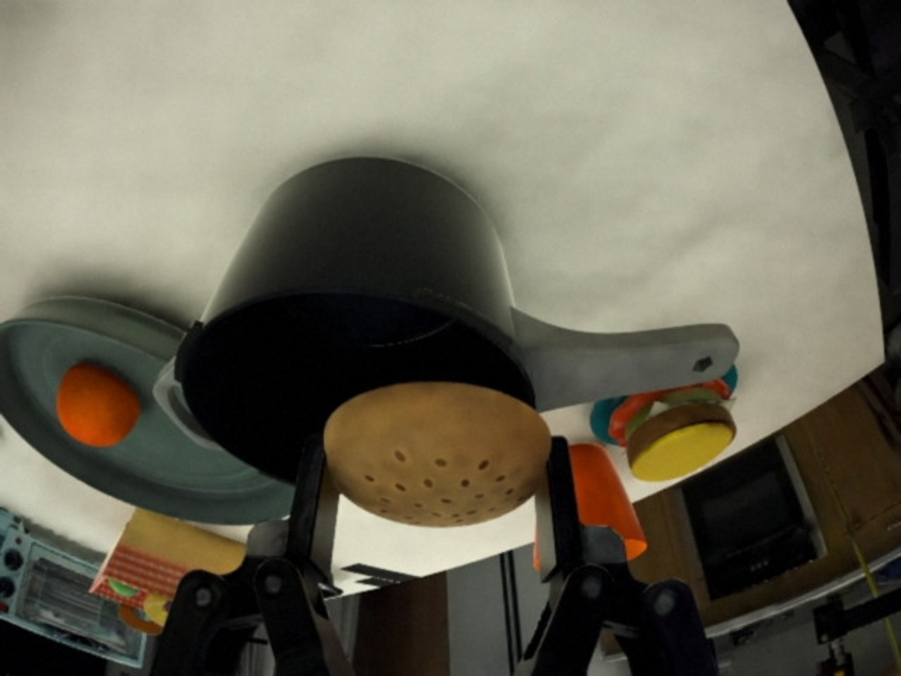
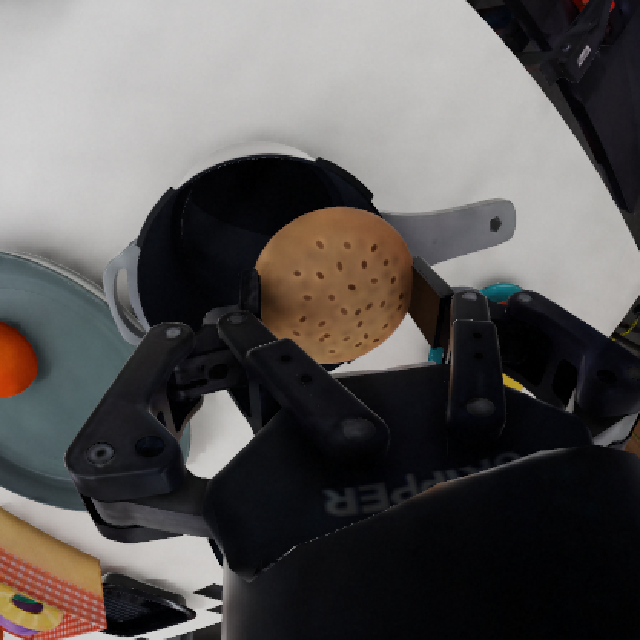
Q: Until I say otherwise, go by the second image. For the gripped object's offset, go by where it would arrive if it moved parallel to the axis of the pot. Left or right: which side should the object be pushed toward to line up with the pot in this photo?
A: left

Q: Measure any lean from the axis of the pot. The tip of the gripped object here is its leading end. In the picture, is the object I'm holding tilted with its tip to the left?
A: No

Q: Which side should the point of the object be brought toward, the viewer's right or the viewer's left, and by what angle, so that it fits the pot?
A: The viewer's left, 4°

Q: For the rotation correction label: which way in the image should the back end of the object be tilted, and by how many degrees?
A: Right, 4°
